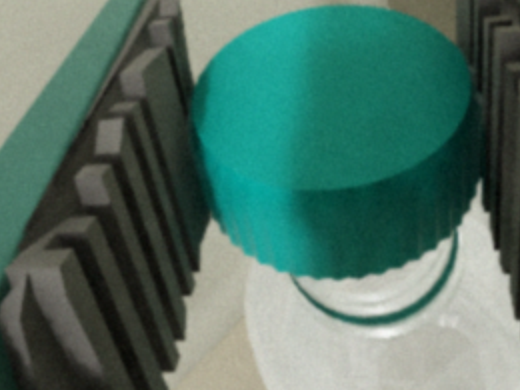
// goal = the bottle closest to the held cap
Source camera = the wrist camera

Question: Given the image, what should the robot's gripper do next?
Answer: Swing the held cap's tail end 11° left and 18° toward the camera, pivoting on its leading end. Shift the held cap 3.0 mm away from the camera. Then push it straight on.
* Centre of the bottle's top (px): (357, 210)
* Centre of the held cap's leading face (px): (337, 159)
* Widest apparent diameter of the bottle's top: 180 px
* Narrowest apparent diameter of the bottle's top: 176 px
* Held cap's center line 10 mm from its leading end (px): (328, 96)
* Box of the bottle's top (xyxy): [271, 128, 450, 305]
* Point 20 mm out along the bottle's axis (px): (336, 163)
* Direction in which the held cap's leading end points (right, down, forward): [0.16, 0.78, 0.61]
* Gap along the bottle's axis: 27.9 mm
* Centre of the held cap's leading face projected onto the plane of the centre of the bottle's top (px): (367, 227)
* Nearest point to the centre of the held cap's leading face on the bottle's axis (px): (325, 139)
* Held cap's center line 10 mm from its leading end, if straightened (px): (321, 124)
